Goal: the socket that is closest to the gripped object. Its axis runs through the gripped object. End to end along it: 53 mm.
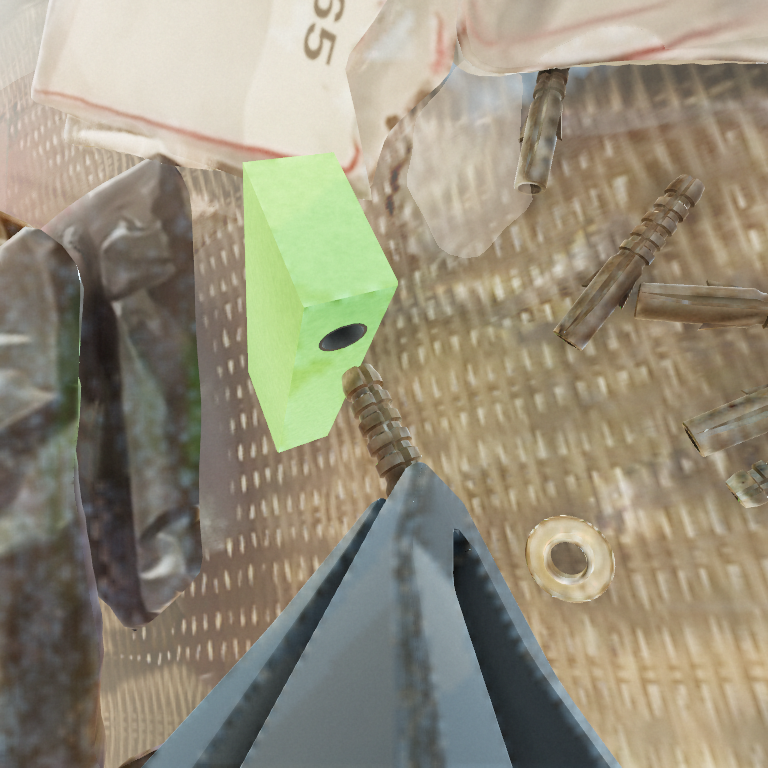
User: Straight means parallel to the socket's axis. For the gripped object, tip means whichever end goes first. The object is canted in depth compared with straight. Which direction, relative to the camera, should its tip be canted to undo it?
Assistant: Toward the camera
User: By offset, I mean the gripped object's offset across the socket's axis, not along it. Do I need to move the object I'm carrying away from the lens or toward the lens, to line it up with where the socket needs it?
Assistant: I need to move it toward the lens.
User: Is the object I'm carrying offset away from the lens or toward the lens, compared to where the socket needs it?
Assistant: It's offset away from the lens.
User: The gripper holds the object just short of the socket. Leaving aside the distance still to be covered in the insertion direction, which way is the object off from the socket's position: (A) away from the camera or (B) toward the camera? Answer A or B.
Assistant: A
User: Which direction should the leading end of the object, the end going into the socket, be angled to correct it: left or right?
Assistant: right
